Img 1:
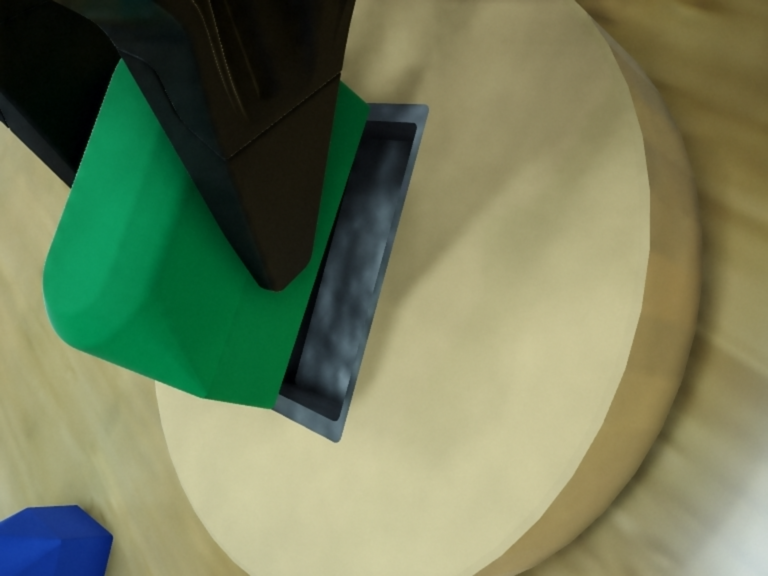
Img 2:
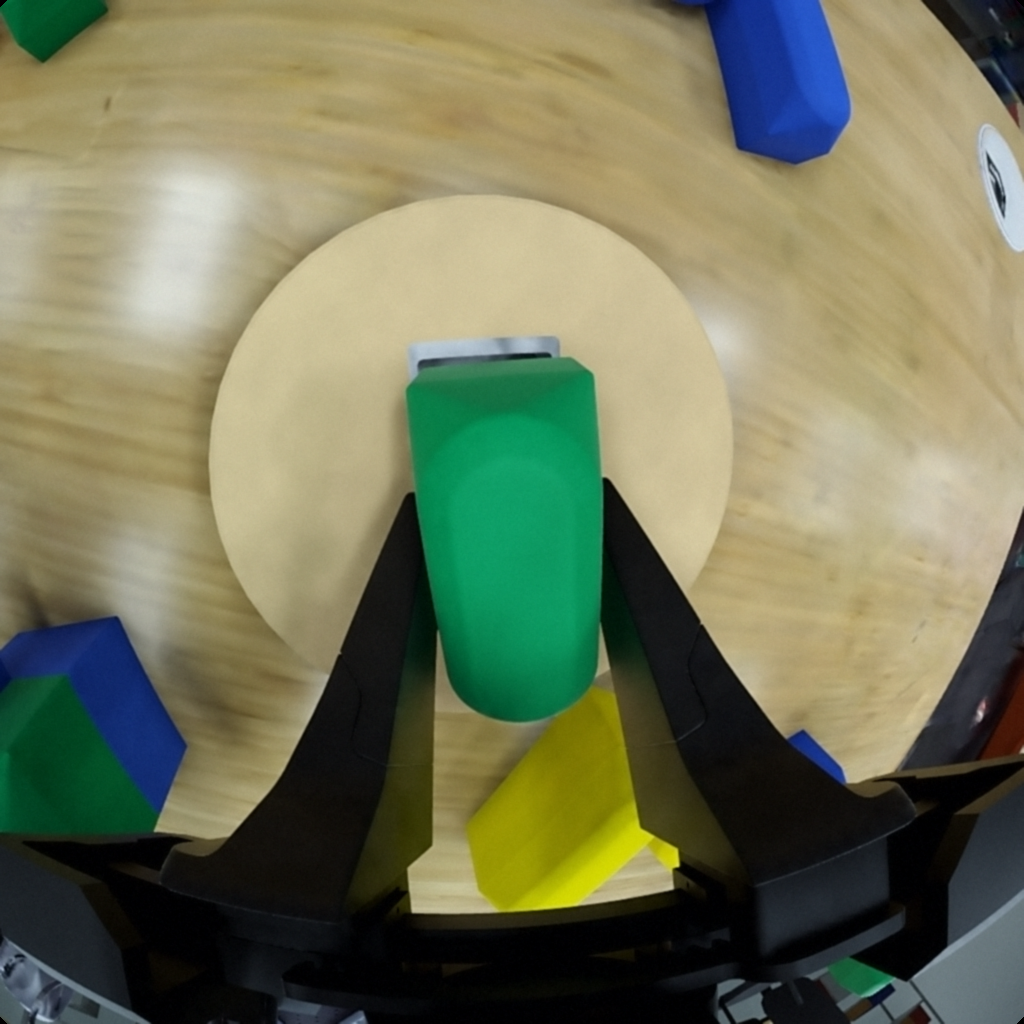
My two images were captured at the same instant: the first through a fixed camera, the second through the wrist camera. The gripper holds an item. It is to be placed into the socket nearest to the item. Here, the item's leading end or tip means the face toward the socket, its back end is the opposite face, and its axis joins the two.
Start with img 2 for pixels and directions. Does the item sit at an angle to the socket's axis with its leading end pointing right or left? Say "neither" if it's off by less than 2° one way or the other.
Right

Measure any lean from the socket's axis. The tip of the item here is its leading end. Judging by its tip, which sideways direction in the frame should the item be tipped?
Left

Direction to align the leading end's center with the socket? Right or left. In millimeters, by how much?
Left, 0.4 mm

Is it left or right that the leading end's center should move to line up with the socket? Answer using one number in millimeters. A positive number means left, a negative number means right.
0.4

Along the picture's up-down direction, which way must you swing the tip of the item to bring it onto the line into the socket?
Downward

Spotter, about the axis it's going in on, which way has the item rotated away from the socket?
Counterclockwise

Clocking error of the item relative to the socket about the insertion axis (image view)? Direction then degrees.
CCW 2.1 deg

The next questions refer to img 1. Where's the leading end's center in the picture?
x=265, y=241

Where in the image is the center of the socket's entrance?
x=326, y=260

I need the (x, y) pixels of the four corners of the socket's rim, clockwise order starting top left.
x=317, y=118, x=418, y=122, x=337, y=423, x=247, y=378

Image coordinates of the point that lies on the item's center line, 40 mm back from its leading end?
x=109, y=168

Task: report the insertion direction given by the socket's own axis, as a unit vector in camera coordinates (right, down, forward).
[0.66, 0.17, 0.73]

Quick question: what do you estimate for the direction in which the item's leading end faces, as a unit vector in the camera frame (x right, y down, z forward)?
[0.50, 0.24, 0.83]

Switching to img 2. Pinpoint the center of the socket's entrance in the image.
x=493, y=485

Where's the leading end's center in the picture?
x=508, y=506

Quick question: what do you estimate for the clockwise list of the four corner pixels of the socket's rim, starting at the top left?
x=416, y=359, x=552, y=352, x=557, y=591, x=440, y=607

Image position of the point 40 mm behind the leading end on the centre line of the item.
x=519, y=615

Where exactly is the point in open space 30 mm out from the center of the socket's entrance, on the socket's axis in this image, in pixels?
x=519, y=523

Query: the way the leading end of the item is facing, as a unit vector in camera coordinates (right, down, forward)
[-0.05, -0.42, 0.91]

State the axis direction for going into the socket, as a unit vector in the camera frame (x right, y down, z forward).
[-0.21, -0.30, 0.93]

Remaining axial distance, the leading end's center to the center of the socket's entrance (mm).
17.6 mm

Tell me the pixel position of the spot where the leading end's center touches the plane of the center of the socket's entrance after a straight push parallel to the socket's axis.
x=494, y=486

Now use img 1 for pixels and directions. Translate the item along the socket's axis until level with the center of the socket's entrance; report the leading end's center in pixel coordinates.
x=326, y=258
